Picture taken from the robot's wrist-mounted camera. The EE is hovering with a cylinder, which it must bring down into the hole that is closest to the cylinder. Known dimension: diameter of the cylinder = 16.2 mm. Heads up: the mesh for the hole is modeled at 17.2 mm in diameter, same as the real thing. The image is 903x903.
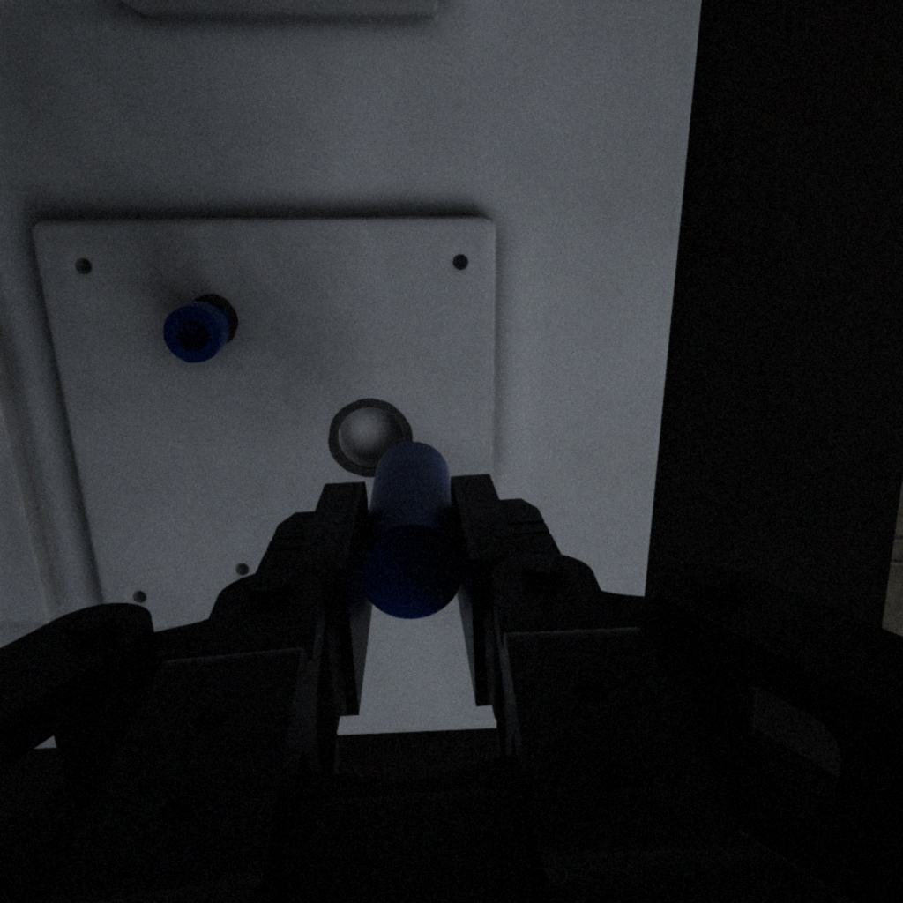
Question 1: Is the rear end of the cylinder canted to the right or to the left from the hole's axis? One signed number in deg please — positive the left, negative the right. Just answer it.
+1

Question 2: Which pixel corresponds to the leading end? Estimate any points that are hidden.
(412, 476)

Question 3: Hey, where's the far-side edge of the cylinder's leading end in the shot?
(409, 510)

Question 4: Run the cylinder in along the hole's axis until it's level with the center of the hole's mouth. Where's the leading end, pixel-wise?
(411, 429)

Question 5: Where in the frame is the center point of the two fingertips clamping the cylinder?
(411, 546)

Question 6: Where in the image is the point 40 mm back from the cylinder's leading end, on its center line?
(411, 550)

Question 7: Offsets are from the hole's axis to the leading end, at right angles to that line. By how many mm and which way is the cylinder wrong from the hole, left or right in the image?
11 mm right

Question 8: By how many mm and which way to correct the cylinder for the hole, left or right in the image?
11 mm left

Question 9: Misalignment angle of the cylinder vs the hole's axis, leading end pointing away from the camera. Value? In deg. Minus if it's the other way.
+3

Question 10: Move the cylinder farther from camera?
Yes

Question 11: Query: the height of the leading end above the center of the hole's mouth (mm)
34 mm

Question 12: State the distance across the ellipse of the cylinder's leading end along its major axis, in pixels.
74 px

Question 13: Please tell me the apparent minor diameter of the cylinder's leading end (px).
70 px

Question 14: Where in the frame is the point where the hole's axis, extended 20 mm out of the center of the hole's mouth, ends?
(366, 465)

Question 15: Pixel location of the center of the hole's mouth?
(370, 438)
